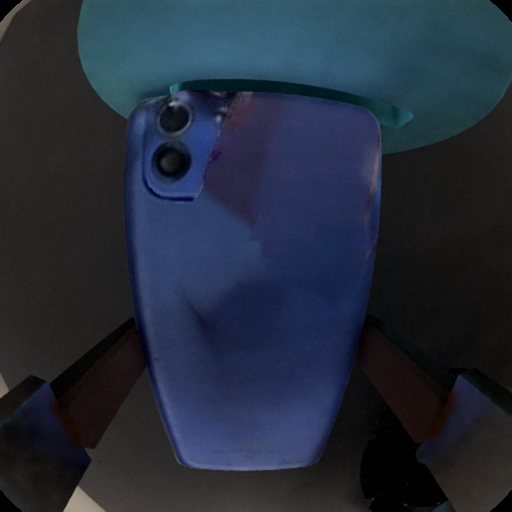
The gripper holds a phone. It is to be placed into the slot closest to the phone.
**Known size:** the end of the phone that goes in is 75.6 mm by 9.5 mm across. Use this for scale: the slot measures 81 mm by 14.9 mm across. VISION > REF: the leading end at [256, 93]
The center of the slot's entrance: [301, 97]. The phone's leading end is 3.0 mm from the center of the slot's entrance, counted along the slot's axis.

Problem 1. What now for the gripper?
Swing the phone's rear end 8 degrees toward the camera, pivoting on its leading end. Shift the phone 13 mm right and 6 mm away from the camera. Then slide it straight in.
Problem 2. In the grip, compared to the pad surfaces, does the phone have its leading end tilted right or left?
right
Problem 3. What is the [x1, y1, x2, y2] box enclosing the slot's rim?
[170, 79, 410, 127]
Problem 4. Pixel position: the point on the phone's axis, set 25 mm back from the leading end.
[254, 176]
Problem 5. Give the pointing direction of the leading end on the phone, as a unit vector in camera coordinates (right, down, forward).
[0.02, -0.98, -0.22]
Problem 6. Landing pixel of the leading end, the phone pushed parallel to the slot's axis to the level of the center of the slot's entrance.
[256, 85]
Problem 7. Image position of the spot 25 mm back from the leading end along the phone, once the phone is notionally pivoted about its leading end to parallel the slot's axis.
[253, 173]
